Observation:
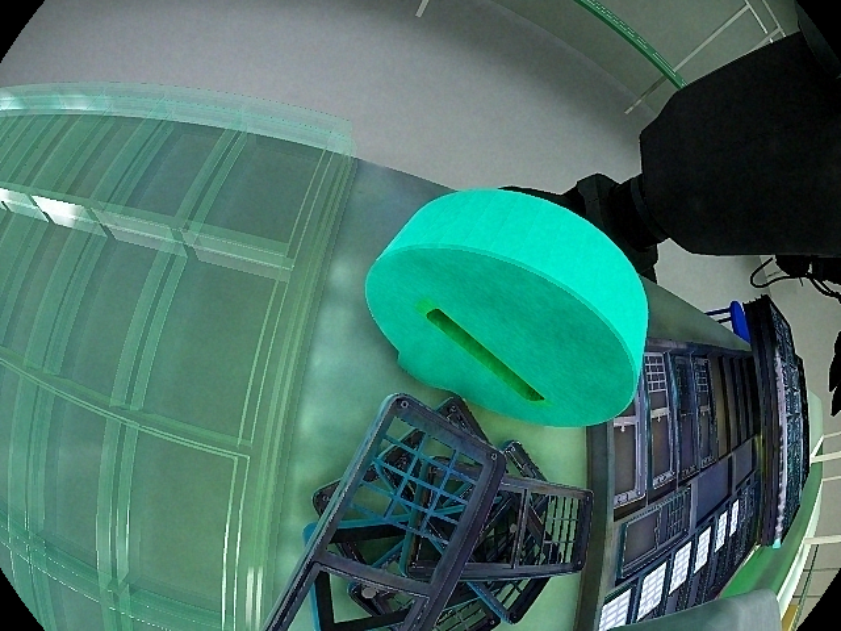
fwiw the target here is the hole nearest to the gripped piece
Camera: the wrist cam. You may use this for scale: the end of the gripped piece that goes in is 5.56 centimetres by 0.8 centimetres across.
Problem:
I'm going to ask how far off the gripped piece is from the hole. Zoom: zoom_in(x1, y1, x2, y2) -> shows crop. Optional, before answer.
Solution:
zoom_in(210, 140, 650, 580)
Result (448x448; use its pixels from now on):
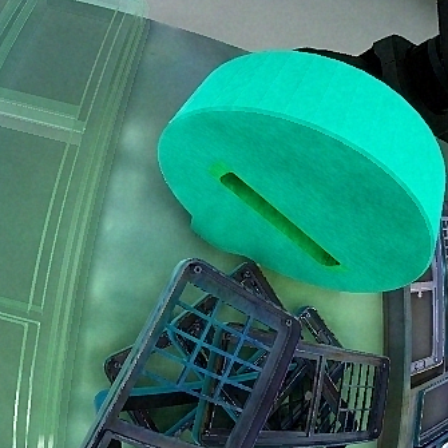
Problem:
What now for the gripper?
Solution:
Swing the gripped piece's tail end 5° left, pivoting on its leading end. Shift the gripped piece 5 mm toward the camera. Then slide it straight in.
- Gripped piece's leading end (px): (249, 291)
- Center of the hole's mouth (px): (283, 224)
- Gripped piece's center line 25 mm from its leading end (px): (220, 356)
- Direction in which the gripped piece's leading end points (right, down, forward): [0.41, -0.77, 0.48]
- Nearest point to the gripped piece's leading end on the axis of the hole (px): (251, 288)
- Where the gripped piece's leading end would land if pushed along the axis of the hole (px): (280, 230)
